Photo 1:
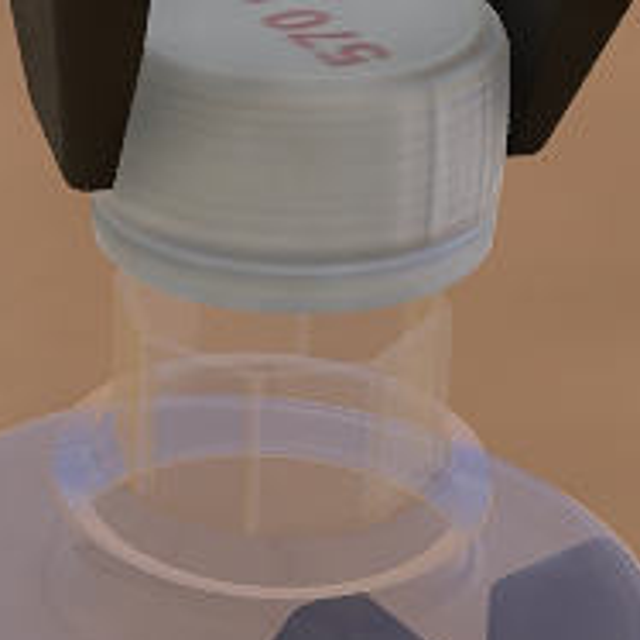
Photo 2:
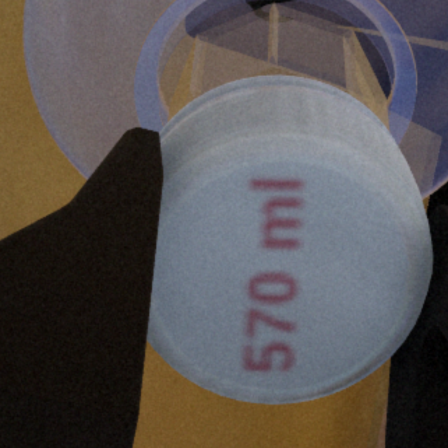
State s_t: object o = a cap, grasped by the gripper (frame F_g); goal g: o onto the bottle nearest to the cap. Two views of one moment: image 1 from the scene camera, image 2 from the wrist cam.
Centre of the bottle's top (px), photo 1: (282, 291)
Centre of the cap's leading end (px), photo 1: (293, 235)
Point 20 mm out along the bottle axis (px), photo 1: (290, 69)
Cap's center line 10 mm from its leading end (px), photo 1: (296, 117)
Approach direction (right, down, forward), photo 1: [-0.05, 0.81, 0.58]
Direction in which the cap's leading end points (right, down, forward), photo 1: [-0.03, 0.87, 0.48]
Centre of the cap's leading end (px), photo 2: (273, 199)
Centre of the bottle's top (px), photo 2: (276, 159)
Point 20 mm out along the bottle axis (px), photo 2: (275, 255)
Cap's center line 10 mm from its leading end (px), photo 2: (277, 240)
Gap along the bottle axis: 6.2 mm
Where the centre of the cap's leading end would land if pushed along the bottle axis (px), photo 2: (274, 171)
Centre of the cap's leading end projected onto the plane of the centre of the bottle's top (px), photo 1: (291, 302)
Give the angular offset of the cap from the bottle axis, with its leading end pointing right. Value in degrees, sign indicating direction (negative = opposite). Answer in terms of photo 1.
+1
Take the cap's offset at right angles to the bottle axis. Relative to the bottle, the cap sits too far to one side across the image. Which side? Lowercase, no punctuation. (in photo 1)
right
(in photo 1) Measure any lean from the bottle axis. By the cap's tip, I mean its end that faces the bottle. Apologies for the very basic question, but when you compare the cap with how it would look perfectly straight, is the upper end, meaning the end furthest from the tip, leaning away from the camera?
Yes
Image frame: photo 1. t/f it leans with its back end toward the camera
false
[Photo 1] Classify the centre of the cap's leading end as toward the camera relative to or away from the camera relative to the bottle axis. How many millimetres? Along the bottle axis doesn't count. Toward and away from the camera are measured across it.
Toward, 1.6 mm
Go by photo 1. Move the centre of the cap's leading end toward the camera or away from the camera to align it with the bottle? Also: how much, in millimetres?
Away, 1.6 mm
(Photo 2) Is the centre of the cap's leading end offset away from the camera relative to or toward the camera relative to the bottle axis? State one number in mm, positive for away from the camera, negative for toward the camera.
+1.8
